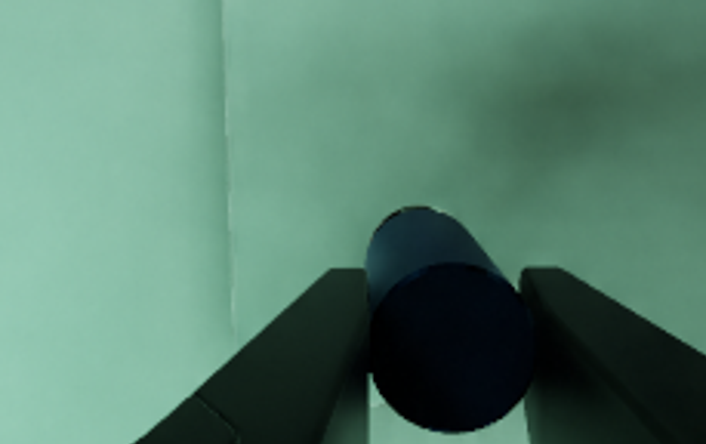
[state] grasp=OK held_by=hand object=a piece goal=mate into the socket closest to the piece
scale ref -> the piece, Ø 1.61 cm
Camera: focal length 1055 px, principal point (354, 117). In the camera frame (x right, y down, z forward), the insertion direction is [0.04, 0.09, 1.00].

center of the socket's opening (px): (420, 257)
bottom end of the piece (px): (422, 266)
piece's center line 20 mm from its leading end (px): (432, 292)
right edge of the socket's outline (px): (472, 257)
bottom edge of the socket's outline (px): (420, 309)
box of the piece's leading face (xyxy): [365, 208, 480, 323]

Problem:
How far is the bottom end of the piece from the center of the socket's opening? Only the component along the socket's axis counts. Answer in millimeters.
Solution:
Can't tell exactly from nearly end-on: roughly 11 to 29 mm. A side view would settle it.
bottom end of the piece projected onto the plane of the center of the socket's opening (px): (419, 257)

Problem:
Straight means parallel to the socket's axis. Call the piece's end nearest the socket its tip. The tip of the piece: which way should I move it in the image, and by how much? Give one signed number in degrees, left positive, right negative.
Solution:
-2°

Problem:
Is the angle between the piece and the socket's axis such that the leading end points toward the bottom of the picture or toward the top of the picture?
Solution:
up

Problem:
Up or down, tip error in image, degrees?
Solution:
Up 6°
